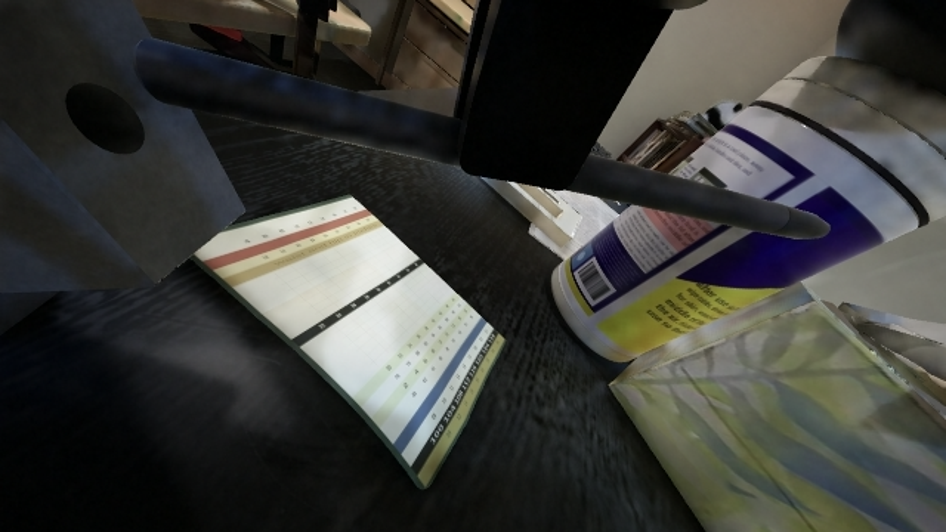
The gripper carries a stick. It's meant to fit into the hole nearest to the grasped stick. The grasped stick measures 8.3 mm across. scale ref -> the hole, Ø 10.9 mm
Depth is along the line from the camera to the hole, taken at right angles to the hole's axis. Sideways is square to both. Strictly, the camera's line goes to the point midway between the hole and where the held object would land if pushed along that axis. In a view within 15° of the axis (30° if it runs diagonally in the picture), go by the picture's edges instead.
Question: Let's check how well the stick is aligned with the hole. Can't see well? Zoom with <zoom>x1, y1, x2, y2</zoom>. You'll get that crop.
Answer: <zoom>0, 0, 510, 510</zoom>
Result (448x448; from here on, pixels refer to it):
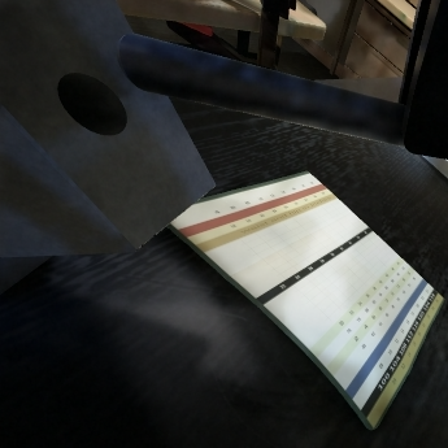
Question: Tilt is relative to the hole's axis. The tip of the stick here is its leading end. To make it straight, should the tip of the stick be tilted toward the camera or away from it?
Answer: The tip should be tilted 6° away from the camera.
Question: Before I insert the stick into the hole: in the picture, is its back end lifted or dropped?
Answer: Dropped
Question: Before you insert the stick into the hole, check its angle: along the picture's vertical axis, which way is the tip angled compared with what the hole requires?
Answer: Up
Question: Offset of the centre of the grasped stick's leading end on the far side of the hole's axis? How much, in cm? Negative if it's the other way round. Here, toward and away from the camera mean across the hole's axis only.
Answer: -0.55
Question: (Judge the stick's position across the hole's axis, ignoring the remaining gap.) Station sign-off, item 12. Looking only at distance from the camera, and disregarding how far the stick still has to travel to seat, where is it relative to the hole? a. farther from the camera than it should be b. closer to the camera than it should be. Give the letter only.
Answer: b
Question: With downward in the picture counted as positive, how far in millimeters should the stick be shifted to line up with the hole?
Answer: +6.7 mm
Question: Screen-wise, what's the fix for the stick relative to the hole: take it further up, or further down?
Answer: Take it further down on the screen.
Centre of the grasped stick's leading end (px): (135, 62)
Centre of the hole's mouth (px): (96, 105)
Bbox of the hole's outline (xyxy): [57, 73, 127, 135]
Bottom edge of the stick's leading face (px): (142, 90)
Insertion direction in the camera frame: [-1.00, 0.04, -0.05]
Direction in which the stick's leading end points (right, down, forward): [-0.96, -0.12, -0.27]
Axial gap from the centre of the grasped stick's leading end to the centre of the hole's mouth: 1.58 cm
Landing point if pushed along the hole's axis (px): (33, 62)
